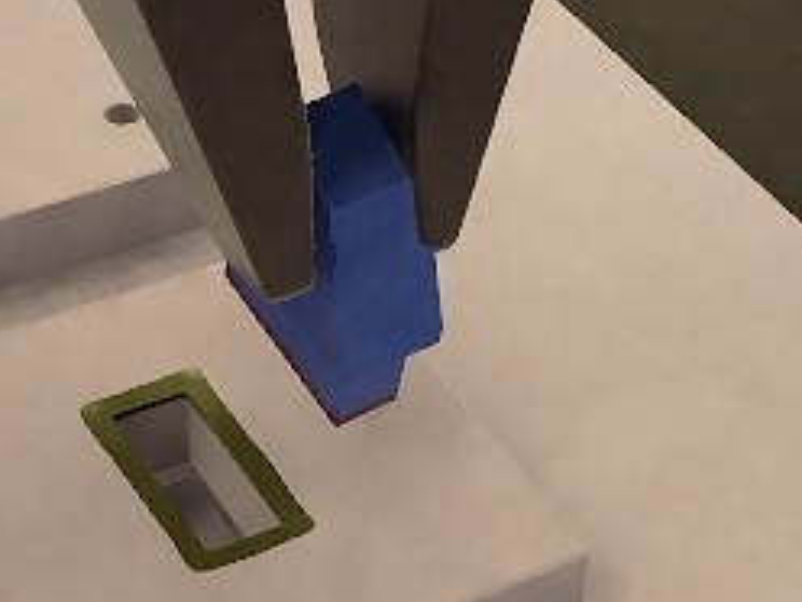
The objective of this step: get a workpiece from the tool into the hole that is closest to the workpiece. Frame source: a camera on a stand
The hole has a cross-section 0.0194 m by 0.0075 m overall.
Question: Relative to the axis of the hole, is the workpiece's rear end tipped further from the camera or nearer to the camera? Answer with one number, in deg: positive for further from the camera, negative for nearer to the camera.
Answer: -16
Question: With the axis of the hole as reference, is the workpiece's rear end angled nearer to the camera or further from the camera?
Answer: Nearer
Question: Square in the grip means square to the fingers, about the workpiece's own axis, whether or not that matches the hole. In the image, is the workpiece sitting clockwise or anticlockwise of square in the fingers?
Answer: anticlockwise
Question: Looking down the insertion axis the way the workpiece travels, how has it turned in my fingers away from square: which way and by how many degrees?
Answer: Counterclockwise, 8 degrees
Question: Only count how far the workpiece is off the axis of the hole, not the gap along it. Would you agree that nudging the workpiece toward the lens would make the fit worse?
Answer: No
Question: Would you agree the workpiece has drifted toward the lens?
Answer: No
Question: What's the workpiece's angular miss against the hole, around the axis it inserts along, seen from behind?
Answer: 6 degrees counterclockwise
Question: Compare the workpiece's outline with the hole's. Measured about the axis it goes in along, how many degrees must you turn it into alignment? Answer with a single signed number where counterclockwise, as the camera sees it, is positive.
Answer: -6 degrees
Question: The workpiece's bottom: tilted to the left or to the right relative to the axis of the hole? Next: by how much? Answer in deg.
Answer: 6 deg left
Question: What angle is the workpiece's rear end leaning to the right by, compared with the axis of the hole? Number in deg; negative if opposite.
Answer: 6
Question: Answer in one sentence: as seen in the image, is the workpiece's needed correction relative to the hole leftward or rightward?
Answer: Its needed correction is leftward.
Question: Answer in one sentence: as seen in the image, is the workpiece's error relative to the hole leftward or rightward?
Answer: Its error is rightward.
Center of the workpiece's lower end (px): (309, 336)
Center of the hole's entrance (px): (196, 468)
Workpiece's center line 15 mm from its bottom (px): (328, 233)
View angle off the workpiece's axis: 34 deg
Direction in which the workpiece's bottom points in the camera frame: [-0.18, 0.50, 0.84]
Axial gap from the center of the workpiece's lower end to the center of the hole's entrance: 8.8 mm
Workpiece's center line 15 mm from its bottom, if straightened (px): (308, 195)
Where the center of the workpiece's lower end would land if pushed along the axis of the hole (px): (310, 412)
